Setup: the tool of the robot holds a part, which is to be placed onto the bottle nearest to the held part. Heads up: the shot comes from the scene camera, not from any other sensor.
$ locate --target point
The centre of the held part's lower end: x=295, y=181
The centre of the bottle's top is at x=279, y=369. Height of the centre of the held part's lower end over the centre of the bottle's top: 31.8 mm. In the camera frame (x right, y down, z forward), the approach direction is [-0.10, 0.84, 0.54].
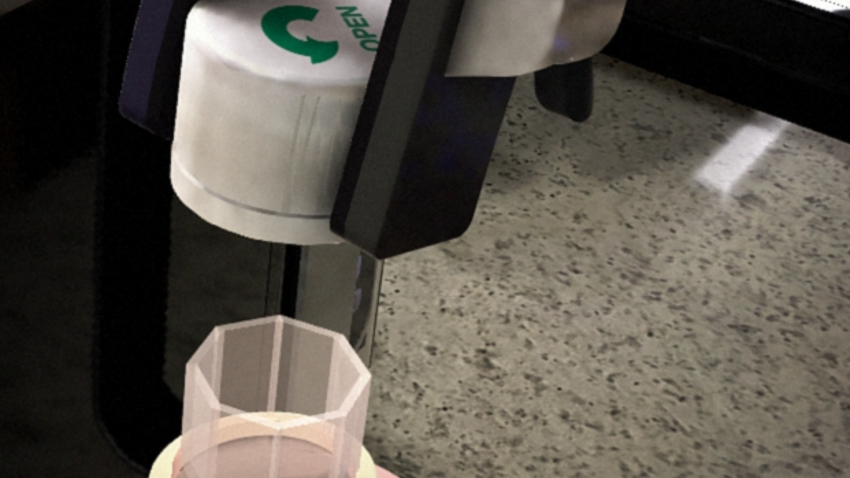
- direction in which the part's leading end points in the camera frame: [-0.11, 0.82, 0.56]
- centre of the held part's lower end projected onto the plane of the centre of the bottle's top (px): x=275, y=378

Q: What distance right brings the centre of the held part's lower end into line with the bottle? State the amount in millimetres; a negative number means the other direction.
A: +0.4

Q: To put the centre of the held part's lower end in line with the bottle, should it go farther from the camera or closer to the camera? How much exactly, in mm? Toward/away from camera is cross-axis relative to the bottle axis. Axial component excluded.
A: farther, 2.1 mm

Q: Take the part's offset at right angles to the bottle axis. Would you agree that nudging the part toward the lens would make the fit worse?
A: Yes

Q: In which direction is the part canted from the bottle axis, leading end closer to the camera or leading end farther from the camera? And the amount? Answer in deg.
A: farther, 1.3°
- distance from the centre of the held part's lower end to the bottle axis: 2.1 mm
